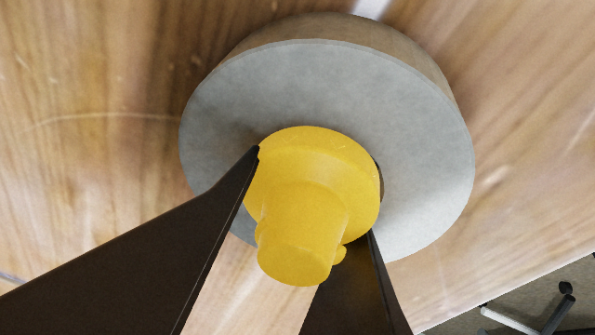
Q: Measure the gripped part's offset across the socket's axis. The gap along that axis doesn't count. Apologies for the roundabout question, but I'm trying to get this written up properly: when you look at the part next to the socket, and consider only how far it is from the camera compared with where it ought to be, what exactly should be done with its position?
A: Move it farther from the camera
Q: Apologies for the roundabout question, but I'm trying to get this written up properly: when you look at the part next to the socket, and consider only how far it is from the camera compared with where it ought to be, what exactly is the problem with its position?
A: It's too close to the camera
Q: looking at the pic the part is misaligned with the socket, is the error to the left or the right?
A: to the left
